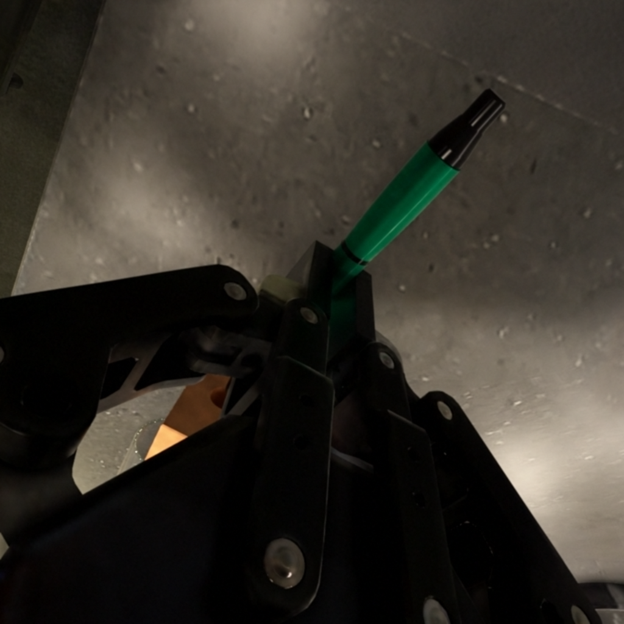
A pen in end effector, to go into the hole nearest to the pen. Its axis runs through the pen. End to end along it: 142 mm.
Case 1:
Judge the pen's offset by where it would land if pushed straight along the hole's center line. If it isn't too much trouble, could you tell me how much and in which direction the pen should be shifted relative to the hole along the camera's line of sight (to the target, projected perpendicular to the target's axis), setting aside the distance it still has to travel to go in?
3 mm toward the camera
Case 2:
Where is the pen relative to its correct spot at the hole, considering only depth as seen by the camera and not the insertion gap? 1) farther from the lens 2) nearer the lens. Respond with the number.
1
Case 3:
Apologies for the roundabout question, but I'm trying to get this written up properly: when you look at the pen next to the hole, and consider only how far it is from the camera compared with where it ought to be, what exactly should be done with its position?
Move it closer to the camera
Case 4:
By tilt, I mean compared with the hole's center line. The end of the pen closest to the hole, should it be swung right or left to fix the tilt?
It should be swung right.
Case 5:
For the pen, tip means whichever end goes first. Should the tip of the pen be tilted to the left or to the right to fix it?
The tip should be tilted to the right.
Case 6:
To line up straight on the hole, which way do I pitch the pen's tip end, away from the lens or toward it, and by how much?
Toward the lens, 2°
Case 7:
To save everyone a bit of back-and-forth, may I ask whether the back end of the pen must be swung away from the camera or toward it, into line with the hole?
Away
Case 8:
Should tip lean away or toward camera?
toward
